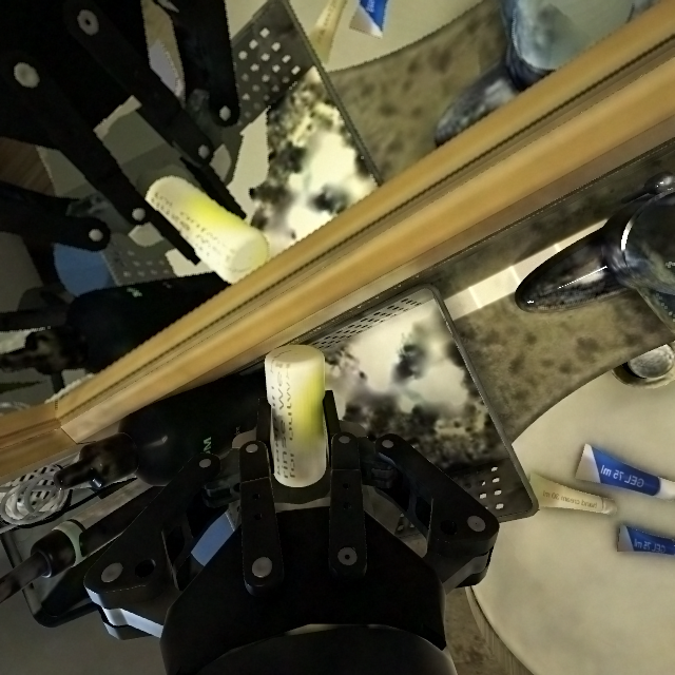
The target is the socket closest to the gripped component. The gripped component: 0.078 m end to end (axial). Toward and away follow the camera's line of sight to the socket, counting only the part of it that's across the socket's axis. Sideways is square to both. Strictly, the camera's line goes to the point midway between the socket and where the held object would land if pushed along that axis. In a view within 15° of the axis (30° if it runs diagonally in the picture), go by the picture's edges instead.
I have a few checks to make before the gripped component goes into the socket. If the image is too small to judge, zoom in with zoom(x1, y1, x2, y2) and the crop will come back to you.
zoom(90, 280, 380, 570)
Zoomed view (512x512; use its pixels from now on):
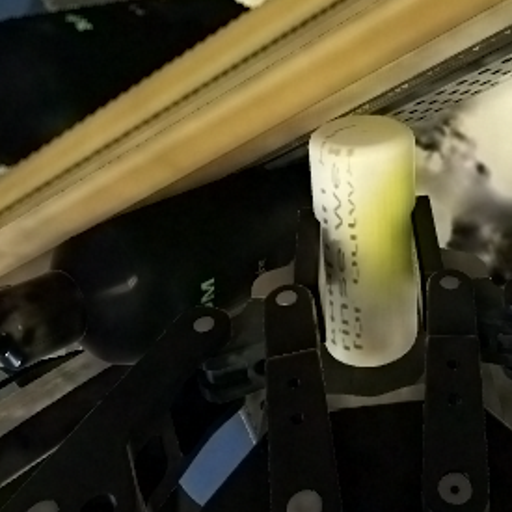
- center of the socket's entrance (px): (390, 367)
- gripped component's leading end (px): (371, 340)
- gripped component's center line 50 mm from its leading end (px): (363, 211)
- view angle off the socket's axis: 56°
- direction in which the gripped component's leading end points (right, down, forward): [0.02, 0.93, 0.36]
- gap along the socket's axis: 14.7 mm
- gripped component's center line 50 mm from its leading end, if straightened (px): (298, 222)
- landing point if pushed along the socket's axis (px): (391, 371)

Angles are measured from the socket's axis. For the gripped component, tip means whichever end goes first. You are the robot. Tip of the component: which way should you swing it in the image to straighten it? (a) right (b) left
a

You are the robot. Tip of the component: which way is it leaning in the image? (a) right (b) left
b

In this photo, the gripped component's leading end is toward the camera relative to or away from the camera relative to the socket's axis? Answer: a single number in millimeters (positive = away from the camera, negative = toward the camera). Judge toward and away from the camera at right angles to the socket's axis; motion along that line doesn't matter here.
-2.1

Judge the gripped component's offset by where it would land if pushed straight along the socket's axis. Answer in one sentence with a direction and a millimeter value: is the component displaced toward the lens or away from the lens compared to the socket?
It is displaced 2.1 mm toward the lens.

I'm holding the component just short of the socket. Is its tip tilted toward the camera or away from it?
Away from the camera.
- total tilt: 25°
